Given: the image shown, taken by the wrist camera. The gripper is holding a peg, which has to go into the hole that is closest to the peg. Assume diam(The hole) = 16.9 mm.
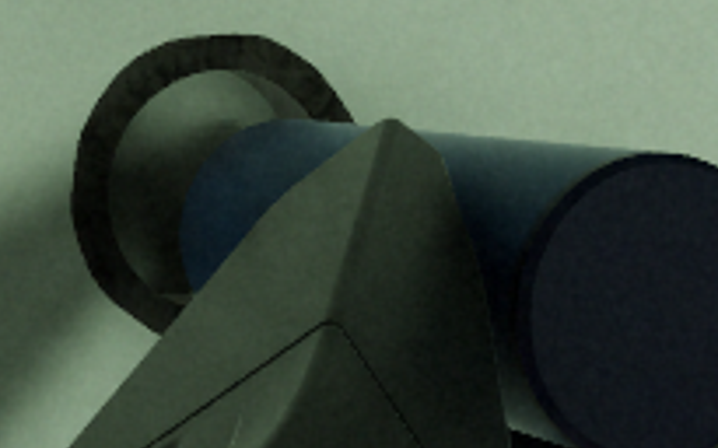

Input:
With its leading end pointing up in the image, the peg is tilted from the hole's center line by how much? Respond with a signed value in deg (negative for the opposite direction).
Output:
-3
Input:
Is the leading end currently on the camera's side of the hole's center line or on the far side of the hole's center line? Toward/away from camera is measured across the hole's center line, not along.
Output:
far side
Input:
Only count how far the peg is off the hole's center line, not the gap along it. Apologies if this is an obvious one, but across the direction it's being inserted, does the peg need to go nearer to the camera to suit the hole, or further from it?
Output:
nearer
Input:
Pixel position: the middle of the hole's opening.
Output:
(223, 190)
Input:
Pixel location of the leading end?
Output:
(283, 231)
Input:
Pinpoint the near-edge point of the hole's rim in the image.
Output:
(113, 155)
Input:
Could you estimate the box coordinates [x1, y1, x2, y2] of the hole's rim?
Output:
[108, 69, 334, 310]
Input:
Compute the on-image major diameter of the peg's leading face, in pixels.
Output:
227 px
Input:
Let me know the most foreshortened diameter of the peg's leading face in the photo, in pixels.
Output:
208 px
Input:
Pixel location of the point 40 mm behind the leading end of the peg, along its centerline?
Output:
(569, 291)
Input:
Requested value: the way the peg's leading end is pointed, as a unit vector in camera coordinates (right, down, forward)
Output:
[-0.33, -0.04, 0.94]
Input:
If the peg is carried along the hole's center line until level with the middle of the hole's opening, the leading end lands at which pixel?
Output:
(272, 227)
